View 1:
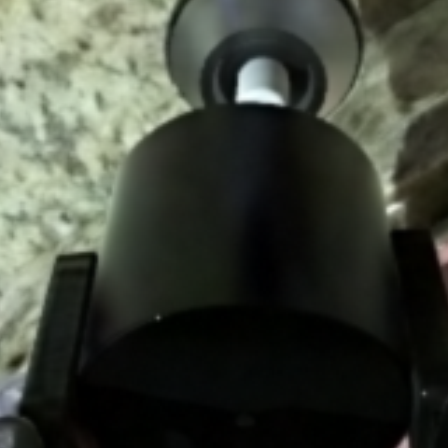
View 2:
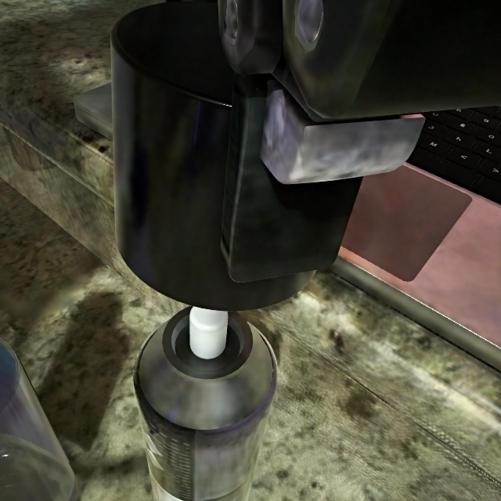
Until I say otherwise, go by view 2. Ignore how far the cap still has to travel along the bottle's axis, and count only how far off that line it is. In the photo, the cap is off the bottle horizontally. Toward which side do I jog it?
The left side
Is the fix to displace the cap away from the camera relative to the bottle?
Yes
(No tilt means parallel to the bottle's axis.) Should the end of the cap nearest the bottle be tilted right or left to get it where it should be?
right
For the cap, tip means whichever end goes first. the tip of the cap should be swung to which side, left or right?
right
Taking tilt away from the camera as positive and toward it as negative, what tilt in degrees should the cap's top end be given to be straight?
-2°
